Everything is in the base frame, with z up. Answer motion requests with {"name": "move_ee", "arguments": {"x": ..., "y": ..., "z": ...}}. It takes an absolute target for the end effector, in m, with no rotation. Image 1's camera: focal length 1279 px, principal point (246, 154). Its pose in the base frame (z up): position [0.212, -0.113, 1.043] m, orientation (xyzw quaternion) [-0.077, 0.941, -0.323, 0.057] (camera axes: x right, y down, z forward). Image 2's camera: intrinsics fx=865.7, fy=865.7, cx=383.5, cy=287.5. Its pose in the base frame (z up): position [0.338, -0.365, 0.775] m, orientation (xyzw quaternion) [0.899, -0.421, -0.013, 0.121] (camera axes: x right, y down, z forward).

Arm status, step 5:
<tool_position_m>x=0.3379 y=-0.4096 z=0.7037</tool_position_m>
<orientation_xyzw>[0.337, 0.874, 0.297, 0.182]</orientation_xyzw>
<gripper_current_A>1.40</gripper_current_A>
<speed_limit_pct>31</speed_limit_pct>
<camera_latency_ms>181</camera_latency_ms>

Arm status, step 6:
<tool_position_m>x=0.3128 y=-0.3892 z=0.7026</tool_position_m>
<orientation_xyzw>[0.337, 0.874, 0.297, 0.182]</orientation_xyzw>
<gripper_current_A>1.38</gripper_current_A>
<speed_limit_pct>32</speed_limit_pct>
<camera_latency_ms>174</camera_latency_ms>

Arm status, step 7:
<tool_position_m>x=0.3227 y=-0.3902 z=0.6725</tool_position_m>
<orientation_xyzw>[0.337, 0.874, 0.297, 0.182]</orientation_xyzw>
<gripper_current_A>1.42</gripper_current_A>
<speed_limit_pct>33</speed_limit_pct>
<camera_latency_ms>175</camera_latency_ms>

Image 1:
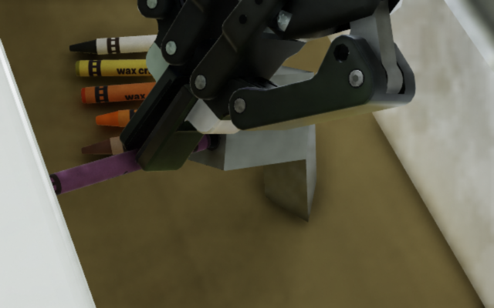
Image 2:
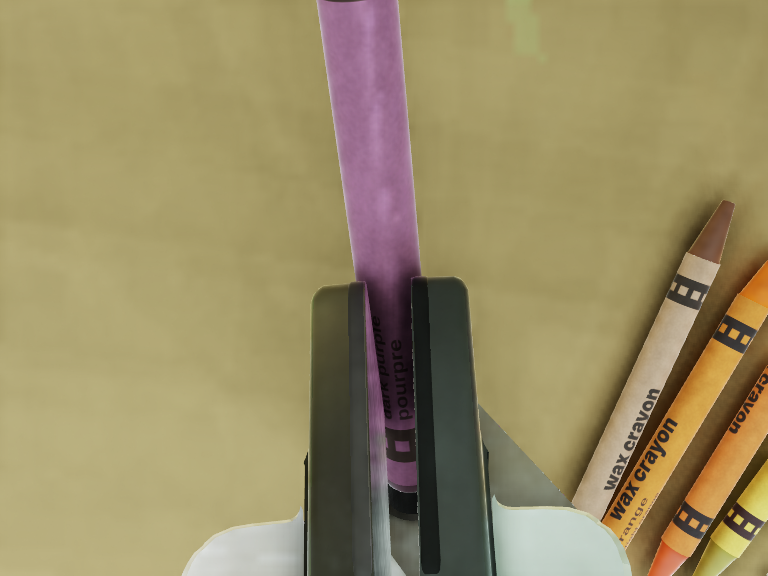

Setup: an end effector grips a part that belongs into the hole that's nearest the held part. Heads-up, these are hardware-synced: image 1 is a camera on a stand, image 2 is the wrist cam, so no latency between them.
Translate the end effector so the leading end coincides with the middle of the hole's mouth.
{"name": "move_ee", "arguments": {"x": 0.3210, "y": -0.3922, "z": 0.6713}}
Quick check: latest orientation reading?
[0.337, 0.874, 0.297, 0.182]
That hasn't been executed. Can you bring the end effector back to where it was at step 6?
{"name": "move_ee", "arguments": {"x": 0.3128, "y": -0.3892, "z": 0.7026}}
